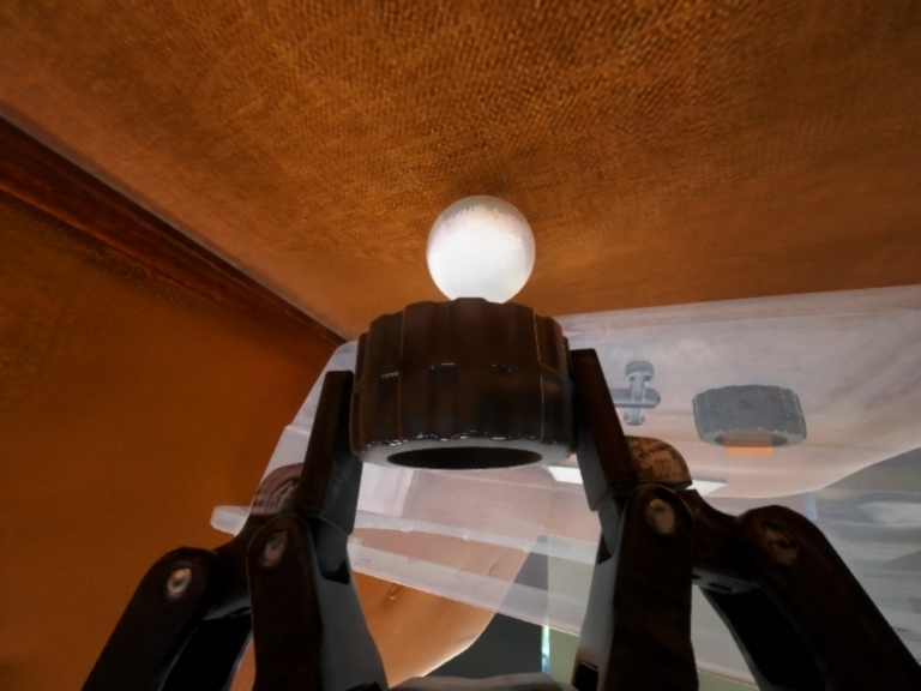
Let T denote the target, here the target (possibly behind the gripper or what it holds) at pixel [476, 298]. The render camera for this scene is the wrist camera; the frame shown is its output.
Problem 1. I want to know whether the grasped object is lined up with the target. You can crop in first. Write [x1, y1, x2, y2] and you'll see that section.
[280, 170, 640, 530]
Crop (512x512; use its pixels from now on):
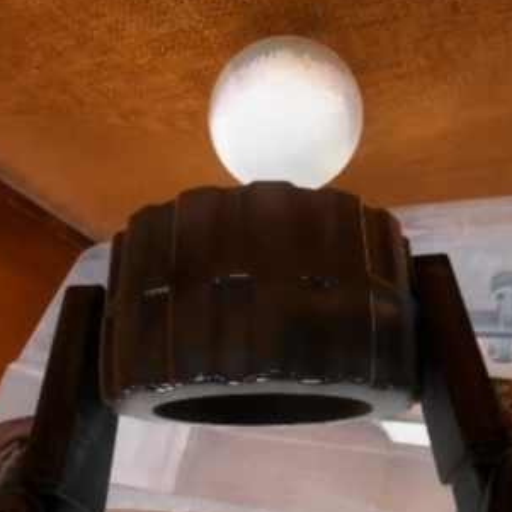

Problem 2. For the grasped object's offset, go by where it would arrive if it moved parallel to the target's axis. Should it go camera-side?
Yes.

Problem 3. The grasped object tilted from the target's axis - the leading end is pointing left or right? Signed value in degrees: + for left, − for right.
6

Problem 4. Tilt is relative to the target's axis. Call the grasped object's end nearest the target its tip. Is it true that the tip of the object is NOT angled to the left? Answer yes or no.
no
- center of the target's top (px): (278, 181)
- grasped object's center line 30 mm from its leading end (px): (262, 403)
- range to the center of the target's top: 11.3 cm
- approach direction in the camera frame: [0.10, -0.90, 0.44]
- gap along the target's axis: 17.8 mm
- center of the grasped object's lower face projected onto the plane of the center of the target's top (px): (267, 187)
